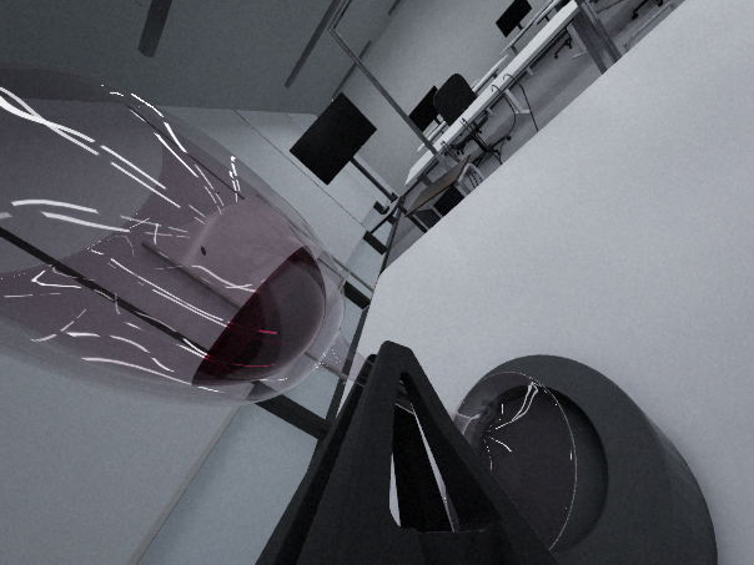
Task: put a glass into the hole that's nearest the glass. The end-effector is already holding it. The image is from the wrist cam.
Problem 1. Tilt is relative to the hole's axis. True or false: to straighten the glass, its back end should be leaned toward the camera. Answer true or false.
true
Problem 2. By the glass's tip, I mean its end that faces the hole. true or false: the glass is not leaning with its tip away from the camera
true
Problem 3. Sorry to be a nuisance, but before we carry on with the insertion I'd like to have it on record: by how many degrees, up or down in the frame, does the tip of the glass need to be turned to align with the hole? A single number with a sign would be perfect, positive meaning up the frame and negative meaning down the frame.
-4°
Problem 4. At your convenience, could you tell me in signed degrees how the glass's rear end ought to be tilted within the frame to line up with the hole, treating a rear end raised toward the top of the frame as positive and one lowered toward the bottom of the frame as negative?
+4°
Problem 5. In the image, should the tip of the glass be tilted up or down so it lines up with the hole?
down
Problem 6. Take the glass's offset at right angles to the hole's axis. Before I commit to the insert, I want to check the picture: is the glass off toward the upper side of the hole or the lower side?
It's off toward the lower side in the picture.
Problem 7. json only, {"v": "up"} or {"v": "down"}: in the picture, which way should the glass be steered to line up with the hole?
{"v": "up"}
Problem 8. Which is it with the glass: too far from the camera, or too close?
Too close to the camera, 11 mm.
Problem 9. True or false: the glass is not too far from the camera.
True
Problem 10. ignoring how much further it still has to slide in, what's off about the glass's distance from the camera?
it's too close
